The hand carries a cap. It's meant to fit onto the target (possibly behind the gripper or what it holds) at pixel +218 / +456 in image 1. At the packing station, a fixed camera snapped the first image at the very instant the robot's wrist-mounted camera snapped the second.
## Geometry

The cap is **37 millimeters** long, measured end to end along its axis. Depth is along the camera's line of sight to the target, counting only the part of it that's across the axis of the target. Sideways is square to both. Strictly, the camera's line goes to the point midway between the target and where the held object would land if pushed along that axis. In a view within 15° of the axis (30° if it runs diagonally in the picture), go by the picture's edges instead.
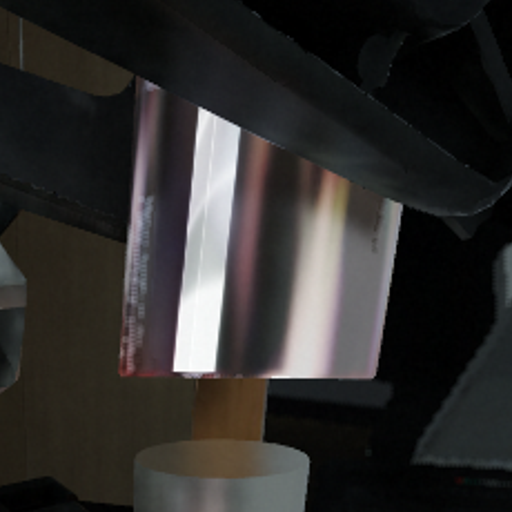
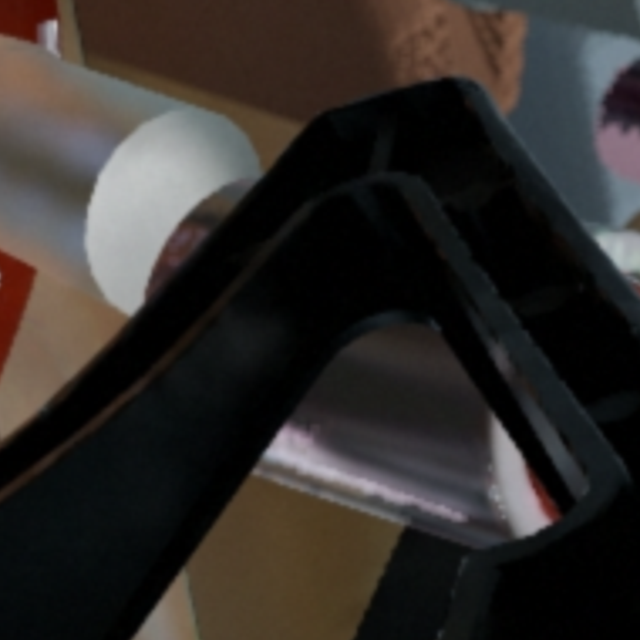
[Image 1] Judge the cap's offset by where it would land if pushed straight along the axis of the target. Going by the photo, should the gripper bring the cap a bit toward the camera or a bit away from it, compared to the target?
A bit away from the camera, 6.1 mm.
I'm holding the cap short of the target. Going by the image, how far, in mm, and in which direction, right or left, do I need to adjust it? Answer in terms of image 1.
1.5 mm, left
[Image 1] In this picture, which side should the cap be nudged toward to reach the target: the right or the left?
It should be nudged toward the left.
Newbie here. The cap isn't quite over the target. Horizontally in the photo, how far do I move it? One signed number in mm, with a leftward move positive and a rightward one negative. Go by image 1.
+1.5 mm
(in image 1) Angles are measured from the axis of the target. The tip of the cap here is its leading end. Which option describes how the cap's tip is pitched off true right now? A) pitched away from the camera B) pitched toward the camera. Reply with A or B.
B
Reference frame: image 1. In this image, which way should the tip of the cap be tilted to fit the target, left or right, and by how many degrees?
Right, 2 degrees
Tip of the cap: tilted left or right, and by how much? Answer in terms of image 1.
Left by 2°
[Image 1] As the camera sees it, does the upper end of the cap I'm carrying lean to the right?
Yes
